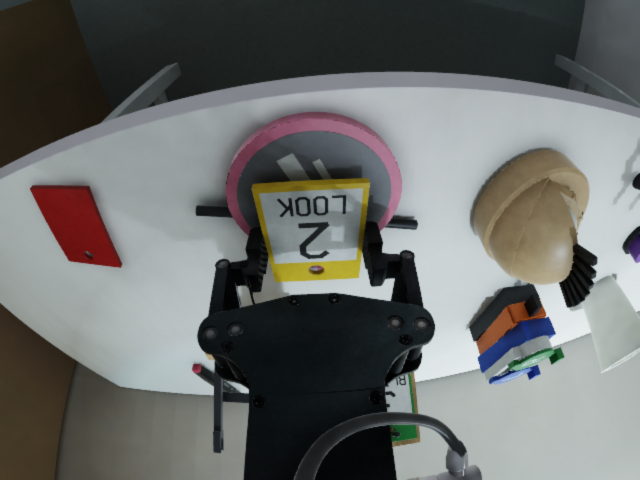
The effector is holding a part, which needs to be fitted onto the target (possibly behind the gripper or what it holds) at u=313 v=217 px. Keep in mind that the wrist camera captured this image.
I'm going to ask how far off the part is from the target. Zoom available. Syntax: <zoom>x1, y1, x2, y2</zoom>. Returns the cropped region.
<zoom>100, 70, 400, 370</zoom>
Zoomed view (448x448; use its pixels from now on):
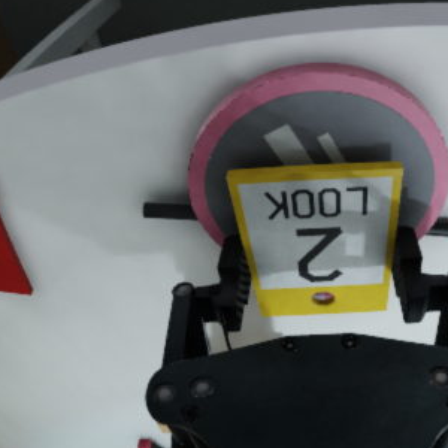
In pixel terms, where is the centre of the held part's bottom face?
(319, 247)
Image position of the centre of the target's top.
(318, 219)
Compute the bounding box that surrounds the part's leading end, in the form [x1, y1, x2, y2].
[227, 160, 401, 309]
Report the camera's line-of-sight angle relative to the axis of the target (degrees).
43°
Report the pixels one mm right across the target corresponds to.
2.7
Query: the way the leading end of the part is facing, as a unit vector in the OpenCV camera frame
[-0.04, -0.75, 0.66]
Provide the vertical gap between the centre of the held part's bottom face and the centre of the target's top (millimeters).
8 mm
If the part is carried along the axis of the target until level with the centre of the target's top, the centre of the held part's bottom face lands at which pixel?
(318, 231)
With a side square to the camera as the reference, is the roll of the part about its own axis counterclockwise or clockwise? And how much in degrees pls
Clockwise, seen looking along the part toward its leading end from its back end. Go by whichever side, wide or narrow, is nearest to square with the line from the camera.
counterclockwise, 1°
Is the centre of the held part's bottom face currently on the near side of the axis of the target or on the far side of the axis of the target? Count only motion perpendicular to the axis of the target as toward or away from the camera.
far side
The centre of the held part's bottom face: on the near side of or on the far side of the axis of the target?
far side
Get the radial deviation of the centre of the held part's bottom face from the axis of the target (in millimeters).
6 mm
